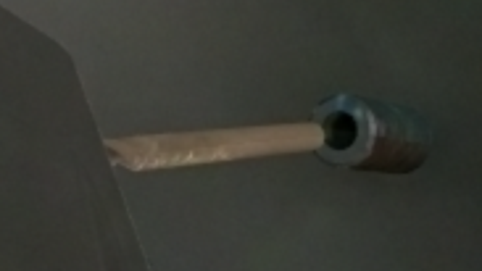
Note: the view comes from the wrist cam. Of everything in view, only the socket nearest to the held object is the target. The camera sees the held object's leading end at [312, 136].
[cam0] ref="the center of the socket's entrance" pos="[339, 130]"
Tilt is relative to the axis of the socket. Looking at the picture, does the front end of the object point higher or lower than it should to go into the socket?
higher

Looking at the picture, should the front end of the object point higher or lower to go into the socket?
lower

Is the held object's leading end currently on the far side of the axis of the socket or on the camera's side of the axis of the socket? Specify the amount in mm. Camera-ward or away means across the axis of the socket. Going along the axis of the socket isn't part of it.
Camera's side, 2.3 mm
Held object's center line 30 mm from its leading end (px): [132, 154]
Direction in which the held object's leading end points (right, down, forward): [0.45, 0.08, 0.89]
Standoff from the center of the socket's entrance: 10.7 mm
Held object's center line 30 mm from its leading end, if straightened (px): [128, 110]
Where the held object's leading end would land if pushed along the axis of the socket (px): [362, 143]
